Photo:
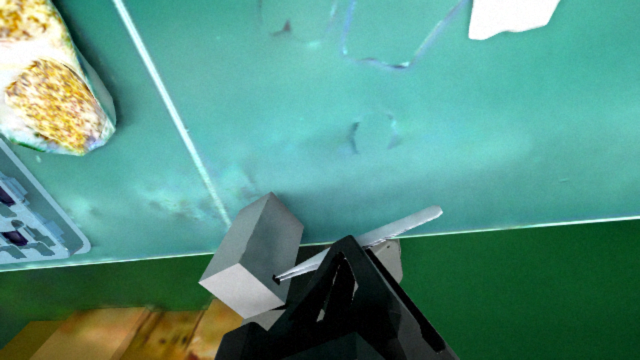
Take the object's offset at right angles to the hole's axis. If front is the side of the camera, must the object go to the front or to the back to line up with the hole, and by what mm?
To the back, 2 mm.
